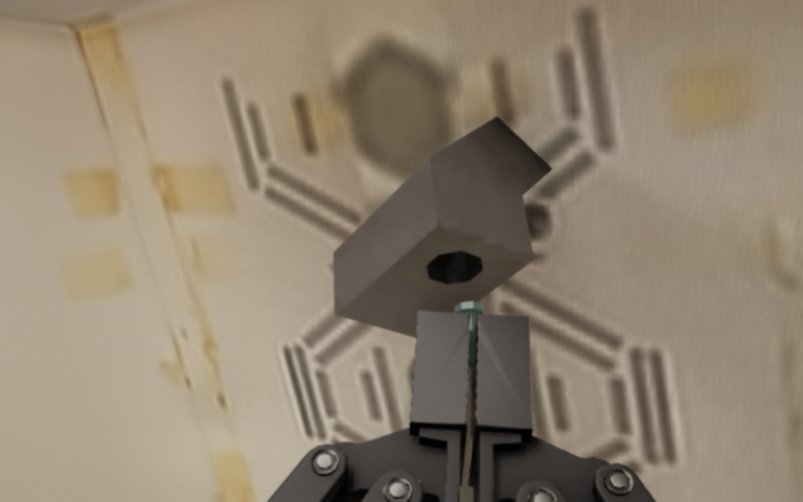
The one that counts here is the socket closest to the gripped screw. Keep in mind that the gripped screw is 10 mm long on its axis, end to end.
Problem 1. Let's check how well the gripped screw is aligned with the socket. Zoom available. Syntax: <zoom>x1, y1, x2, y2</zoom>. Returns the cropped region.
<zoom>370, 210, 560, 400</zoom>
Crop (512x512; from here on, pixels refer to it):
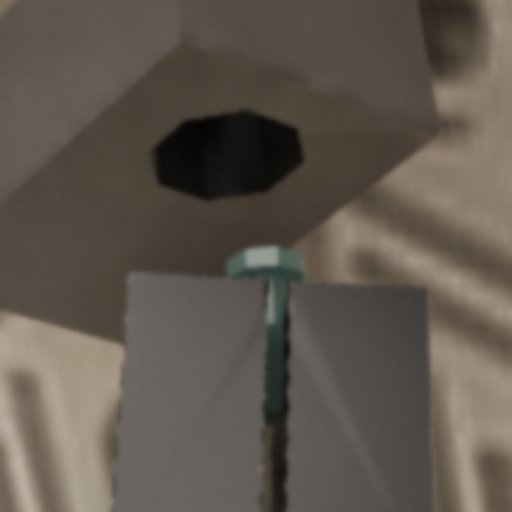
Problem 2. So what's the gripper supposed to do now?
Tilt the gripped screw's rear end 3.8° right and 4.9° towards the camera, pivoting on its leading end. Then slide it straight in.
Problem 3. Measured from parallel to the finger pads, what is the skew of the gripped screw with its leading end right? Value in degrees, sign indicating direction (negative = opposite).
-4.3
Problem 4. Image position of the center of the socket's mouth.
(227, 156)
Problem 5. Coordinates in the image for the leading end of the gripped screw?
(265, 258)
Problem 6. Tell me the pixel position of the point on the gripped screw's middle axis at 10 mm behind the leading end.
(273, 417)
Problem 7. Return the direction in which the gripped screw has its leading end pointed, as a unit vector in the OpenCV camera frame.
[0.00, -0.87, 0.50]
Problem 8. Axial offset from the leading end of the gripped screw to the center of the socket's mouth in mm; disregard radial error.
7 mm
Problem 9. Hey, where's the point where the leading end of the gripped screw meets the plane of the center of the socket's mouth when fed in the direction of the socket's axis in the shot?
(253, 156)
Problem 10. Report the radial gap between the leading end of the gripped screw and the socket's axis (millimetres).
2
